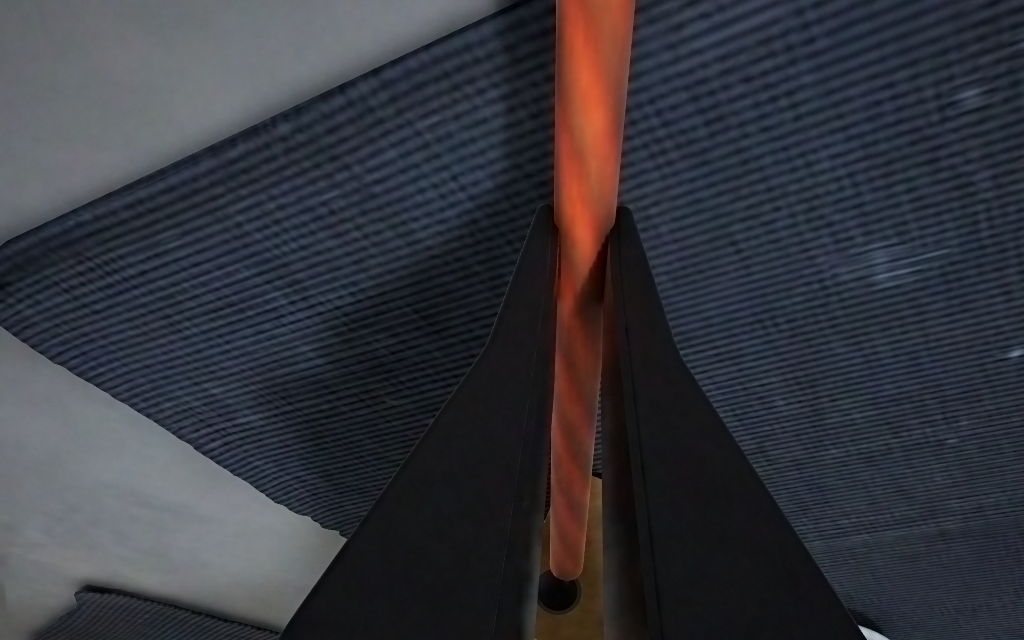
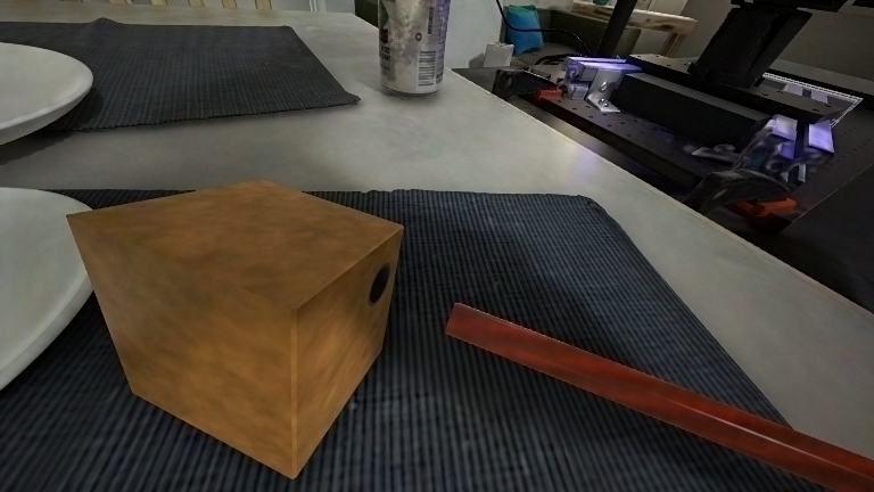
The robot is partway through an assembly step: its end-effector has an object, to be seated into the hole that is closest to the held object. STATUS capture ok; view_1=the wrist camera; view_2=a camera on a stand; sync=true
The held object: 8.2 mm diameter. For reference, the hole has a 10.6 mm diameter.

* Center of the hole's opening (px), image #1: (557, 591)
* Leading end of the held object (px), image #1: (566, 565)
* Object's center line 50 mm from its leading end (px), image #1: (571, 473)
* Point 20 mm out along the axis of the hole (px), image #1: (557, 563)
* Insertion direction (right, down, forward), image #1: [0.04, 0.59, 0.80]
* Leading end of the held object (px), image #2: (450, 317)
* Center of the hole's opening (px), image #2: (379, 284)
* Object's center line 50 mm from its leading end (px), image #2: (661, 399)
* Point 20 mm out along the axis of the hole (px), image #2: (448, 310)
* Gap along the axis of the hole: 21 mm
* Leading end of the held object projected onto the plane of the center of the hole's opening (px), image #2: (375, 288)
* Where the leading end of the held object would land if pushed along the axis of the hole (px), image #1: (565, 594)
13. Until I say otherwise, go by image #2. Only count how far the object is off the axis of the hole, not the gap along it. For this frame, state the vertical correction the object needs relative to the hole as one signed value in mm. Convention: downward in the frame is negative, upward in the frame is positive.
+1 mm
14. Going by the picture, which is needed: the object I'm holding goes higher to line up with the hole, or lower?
higher
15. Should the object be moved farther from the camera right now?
Yes
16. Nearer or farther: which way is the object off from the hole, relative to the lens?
Nearer
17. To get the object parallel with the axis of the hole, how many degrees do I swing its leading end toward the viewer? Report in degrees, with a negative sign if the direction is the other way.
0
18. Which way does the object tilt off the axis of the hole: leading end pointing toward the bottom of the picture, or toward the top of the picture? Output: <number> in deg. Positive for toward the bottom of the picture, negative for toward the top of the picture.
-1
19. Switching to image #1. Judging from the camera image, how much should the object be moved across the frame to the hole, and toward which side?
2 mm toward the left
